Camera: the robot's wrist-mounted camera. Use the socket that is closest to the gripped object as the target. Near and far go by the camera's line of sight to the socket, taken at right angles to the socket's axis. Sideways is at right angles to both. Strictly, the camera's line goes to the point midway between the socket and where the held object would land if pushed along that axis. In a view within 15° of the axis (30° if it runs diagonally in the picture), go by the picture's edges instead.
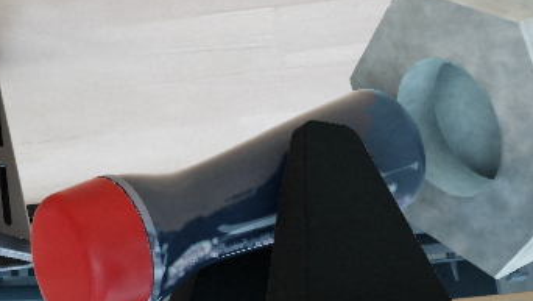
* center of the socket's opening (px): (445, 126)
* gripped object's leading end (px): (377, 149)
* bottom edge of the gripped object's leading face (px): (399, 209)
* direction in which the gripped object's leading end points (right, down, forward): [0.73, -0.10, 0.68]
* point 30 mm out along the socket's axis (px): (312, 173)
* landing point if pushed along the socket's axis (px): (416, 135)
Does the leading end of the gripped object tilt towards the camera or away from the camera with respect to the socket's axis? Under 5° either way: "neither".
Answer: away
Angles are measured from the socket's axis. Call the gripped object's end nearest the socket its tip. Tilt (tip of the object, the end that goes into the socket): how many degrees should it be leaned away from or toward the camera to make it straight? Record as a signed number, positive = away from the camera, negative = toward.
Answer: -10°
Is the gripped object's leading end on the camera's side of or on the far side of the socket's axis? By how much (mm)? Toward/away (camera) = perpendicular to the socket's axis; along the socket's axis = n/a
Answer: 8.2 mm to the far side
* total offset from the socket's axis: 8.2 mm
